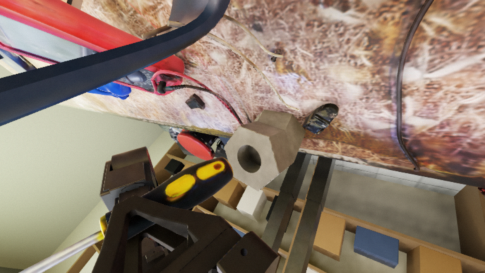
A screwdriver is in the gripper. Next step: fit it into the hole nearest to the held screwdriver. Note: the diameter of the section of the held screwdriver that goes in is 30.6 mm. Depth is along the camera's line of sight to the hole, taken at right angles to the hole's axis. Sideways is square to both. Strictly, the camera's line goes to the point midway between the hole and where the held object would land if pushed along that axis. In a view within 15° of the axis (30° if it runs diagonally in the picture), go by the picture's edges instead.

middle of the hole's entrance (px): (248, 159)
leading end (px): (228, 167)
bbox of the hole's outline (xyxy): [237, 144, 261, 173]
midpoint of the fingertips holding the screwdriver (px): (130, 211)
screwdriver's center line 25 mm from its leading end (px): (205, 179)
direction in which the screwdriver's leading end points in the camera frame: [0.77, -0.34, 0.54]
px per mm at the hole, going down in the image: 0.9
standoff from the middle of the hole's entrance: 35.0 mm
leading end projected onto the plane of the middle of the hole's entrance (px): (249, 156)
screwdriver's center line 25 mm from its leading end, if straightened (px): (208, 177)
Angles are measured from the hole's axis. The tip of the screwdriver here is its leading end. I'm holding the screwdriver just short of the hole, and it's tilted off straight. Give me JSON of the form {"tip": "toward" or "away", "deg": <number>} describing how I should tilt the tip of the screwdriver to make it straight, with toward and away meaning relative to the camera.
{"tip": "away", "deg": 17}
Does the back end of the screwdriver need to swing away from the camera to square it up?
No
